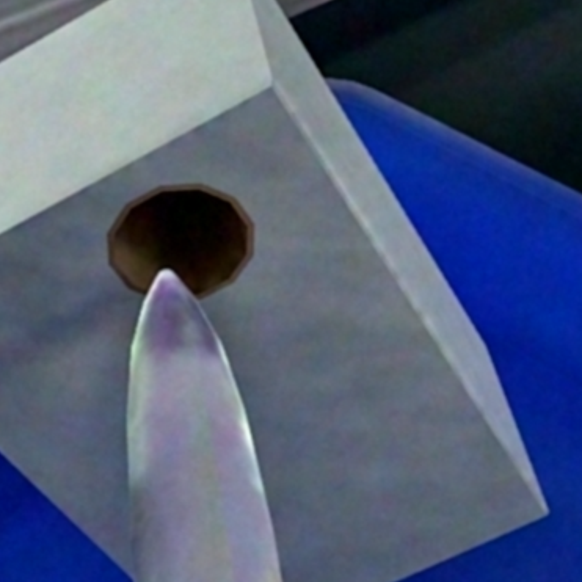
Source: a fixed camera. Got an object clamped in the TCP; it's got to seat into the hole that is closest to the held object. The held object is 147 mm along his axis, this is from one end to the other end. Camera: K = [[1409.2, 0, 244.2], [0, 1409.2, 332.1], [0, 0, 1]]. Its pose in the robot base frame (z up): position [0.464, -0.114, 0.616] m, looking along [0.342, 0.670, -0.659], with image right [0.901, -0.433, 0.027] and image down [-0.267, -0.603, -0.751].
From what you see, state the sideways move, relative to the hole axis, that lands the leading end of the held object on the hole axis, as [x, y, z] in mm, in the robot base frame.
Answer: [2.1, -0.7, 2.4]
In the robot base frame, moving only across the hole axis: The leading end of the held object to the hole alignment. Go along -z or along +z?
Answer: +z
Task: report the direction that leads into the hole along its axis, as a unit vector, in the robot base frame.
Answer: [0.32, 0.95, 0.00]
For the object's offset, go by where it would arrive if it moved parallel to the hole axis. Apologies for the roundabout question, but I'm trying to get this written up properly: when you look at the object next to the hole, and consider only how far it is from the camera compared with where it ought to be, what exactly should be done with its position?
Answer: Move it closer to the camera
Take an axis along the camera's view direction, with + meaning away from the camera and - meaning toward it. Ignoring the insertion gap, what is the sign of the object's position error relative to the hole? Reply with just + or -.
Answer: +
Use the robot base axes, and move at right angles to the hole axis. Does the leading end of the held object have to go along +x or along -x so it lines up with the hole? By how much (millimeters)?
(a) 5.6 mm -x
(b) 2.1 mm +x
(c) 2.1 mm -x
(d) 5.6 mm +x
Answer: b
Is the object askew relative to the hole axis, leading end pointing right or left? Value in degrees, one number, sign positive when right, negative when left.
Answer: 0
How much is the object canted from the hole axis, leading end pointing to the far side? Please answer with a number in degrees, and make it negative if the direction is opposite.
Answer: 1
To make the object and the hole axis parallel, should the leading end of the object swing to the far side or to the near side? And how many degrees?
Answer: 1° to the near side
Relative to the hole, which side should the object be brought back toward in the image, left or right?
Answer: Right
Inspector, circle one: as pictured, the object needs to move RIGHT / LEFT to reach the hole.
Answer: Right
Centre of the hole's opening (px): x=181, y=244
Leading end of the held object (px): x=166, y=276
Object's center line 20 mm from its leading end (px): x=180, y=385
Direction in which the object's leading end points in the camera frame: [-0.12, -0.64, 0.76]
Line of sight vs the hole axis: 38°
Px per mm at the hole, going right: 8.1
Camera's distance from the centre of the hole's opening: 17.4 cm
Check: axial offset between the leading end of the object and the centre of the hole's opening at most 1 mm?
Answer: No
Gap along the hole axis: 3.1 mm
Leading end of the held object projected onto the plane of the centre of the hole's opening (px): x=164, y=260
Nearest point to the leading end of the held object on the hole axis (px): x=183, y=260
